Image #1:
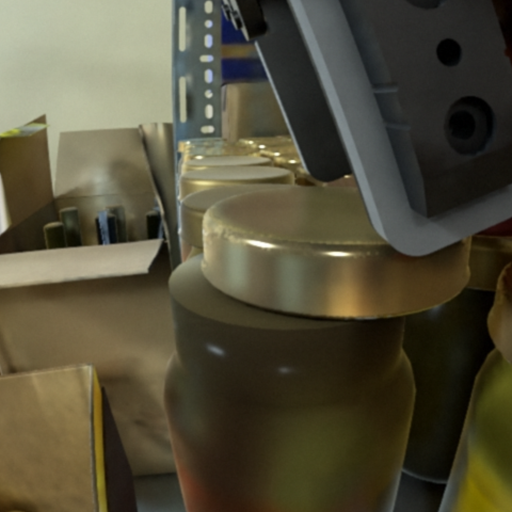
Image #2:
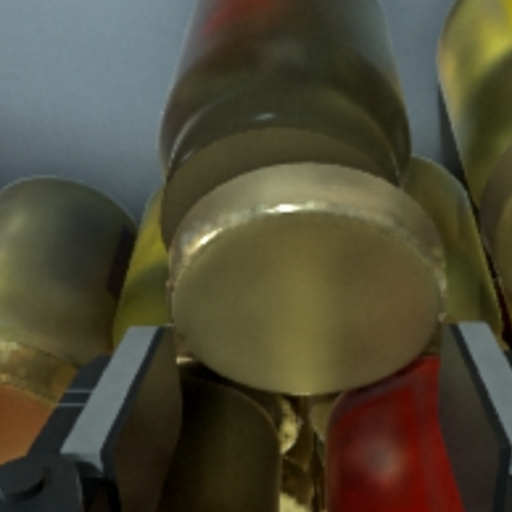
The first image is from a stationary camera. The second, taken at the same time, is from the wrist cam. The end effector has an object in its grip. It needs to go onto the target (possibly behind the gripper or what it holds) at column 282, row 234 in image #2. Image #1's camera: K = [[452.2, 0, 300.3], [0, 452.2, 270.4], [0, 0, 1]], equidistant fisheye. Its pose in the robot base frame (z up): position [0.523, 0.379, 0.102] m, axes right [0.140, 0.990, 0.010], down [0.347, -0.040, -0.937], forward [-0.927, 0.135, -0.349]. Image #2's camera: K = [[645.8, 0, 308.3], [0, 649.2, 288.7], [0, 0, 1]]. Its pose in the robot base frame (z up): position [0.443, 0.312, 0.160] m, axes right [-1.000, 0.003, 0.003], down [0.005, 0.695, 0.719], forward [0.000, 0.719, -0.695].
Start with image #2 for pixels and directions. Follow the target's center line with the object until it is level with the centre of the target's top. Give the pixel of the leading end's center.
(306, 273)
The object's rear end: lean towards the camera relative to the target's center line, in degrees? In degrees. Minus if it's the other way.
0.1
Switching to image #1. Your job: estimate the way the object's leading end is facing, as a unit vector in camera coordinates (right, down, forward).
[-0.01, 0.94, 0.35]
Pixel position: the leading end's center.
(335, 261)
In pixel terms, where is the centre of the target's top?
(288, 273)
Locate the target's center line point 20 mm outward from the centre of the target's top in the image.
(288, 162)
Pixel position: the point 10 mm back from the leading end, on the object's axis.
(337, 210)
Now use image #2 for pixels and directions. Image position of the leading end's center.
(306, 274)
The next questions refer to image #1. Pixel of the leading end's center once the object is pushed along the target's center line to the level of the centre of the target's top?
(335, 263)
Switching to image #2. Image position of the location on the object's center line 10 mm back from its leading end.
(307, 314)
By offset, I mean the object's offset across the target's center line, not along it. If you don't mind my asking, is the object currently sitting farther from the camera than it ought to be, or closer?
farther
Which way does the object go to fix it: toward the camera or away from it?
Toward the camera, 9.5 mm.
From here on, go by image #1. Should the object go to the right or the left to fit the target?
It should go to the left.
